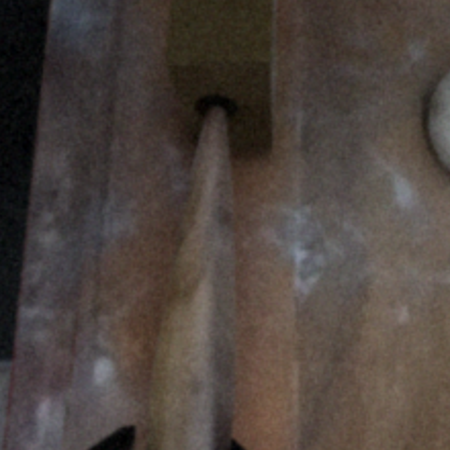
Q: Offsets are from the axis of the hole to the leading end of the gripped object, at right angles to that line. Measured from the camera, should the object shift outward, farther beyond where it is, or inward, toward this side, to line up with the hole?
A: Outward
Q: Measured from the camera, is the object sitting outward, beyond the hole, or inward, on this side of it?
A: Inward
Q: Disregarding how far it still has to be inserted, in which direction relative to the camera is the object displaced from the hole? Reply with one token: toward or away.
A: toward
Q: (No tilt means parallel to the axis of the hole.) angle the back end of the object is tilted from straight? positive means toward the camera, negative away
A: +3°
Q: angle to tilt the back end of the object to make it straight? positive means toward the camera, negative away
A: -3°
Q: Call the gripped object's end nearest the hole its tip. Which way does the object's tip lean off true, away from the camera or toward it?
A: Away
